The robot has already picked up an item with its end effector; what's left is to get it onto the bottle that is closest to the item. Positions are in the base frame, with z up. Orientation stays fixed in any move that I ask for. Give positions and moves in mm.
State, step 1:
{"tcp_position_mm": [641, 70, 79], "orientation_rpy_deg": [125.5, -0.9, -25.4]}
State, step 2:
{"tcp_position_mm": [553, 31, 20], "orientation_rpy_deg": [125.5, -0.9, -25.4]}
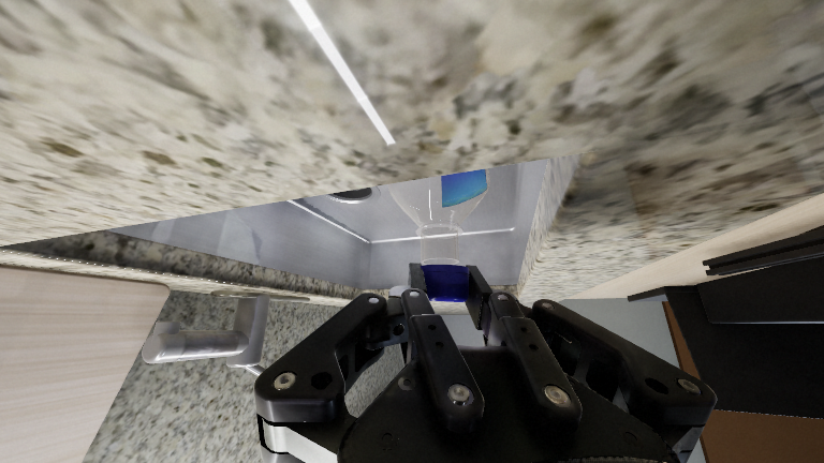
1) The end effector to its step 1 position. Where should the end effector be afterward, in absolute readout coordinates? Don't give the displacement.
[641, 70, 79]
